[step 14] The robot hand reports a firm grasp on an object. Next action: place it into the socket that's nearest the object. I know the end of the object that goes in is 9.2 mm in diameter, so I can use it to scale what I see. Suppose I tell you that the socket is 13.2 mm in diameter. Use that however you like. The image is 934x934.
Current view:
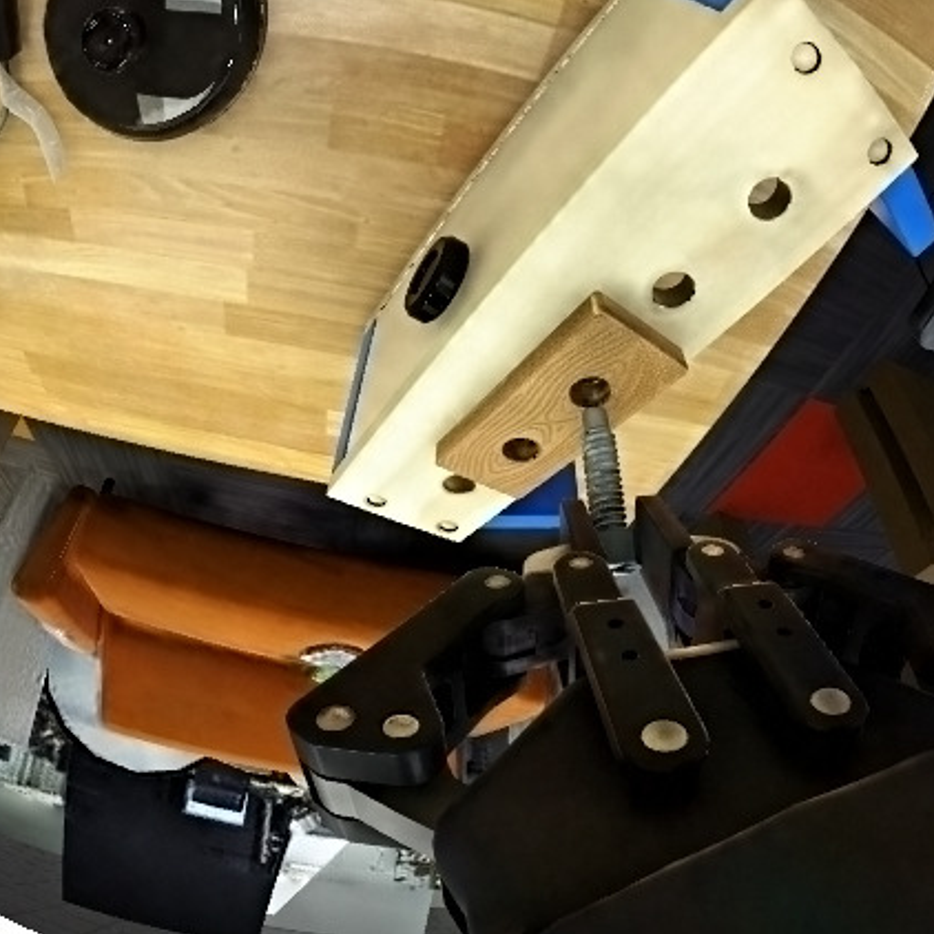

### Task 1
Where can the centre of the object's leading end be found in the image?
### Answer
(594, 411)
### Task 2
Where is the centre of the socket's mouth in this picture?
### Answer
(590, 392)
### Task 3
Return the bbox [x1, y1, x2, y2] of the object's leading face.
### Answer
[581, 405, 607, 418]
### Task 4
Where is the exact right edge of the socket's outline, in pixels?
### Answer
(610, 389)
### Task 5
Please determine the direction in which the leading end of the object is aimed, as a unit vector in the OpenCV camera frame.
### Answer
[-0.03, -0.87, 0.50]
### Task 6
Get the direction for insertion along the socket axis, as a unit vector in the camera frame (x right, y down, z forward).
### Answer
[0.01, -0.73, 0.68]
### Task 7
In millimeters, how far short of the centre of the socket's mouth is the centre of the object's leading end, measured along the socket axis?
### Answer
2.5 mm
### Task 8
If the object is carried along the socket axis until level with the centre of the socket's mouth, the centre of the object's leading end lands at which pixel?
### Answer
(593, 406)
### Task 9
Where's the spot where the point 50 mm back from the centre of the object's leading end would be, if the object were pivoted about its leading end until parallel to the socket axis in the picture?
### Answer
(613, 548)
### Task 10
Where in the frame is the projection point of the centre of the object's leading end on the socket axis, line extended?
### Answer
(591, 398)
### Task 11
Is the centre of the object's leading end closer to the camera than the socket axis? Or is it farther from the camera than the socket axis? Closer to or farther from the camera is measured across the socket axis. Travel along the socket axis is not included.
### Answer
Farther
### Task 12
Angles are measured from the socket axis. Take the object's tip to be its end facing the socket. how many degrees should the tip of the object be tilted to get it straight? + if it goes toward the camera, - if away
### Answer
-13°
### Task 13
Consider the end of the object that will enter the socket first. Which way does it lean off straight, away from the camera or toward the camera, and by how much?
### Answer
Toward the camera, 13°
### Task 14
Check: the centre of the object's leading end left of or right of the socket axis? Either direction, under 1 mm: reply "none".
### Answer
none
